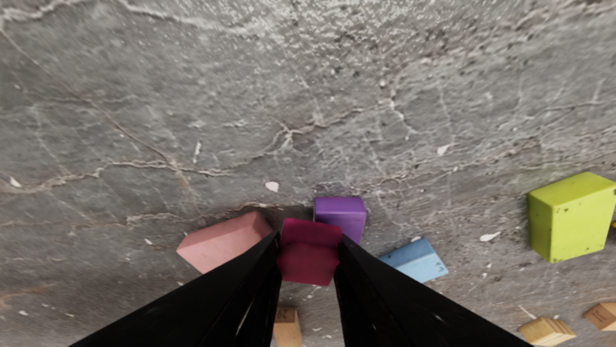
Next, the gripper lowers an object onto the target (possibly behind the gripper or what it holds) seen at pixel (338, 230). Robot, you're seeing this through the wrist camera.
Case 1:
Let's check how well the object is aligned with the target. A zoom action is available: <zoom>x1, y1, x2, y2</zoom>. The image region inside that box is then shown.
<zoom>180, 117, 410, 347</zoom>
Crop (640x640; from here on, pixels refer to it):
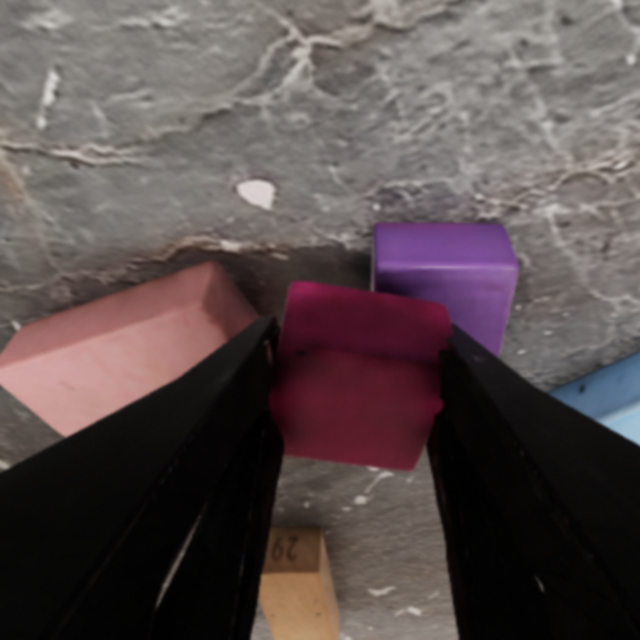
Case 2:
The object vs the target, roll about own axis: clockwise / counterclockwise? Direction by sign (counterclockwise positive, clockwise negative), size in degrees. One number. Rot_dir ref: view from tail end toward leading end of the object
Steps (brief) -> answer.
Across its leading end, its midline runs from [279, 333] to [427, 356]
Matched to the target, that would run from [279, 344] to [429, 346]
So it's rolled about 11° clockwise
Answer: -11
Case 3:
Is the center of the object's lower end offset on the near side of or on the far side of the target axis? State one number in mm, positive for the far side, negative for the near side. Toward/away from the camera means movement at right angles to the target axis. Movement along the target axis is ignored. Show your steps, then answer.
Leading end at [354, 345], target at [441, 316]
Gap along the axis ≈ 10.1 mm
Pushed straight on, it lands at [354, 307]
Its miss has a component of 15.7 px to the near side
Scale that way ≈ 3.26 px/mm
Offset = 15.7 / 3.26 = 4.8 mm
Answer: -4.8
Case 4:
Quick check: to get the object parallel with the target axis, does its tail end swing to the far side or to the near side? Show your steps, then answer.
If it were straight, the object would be seen about 50° from end-on
It's seen about 48° from end-on
Its tail end leans 50 - 48 = 2° to the near side, so its leading end points to the far side
Answer: far side
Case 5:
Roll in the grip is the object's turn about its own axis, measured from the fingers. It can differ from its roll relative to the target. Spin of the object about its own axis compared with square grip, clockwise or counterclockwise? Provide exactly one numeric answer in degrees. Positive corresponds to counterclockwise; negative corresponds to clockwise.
-12
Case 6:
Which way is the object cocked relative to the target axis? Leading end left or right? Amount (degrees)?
0°
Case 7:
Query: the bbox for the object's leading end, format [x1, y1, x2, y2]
[269, 276, 448, 403]
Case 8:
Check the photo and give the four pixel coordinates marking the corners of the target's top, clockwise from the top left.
[374, 264], [522, 266], [500, 362], [370, 360]
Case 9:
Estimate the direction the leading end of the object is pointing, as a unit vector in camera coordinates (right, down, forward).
[0.00, -0.48, 0.88]
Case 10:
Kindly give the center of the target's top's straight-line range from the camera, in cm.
12.1 cm
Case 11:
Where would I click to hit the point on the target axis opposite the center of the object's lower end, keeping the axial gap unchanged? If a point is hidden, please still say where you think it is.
[448, 355]
